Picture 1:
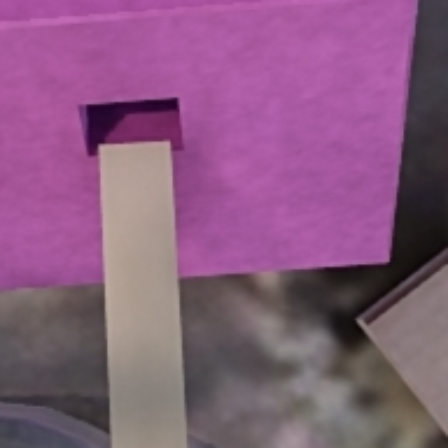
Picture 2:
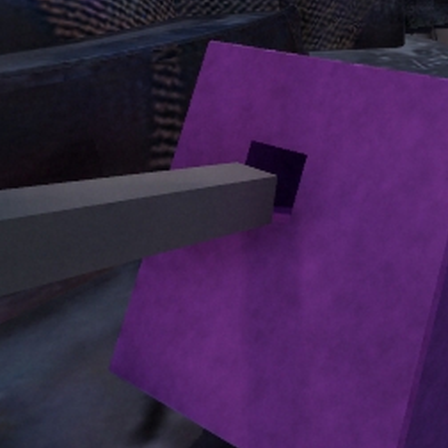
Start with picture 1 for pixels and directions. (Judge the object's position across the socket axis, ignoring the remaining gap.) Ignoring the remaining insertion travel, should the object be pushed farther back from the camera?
No.

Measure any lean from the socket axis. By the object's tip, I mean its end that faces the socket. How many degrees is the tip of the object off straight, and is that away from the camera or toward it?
12°, toward the camera

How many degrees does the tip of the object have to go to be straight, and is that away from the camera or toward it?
12°, away from the camera
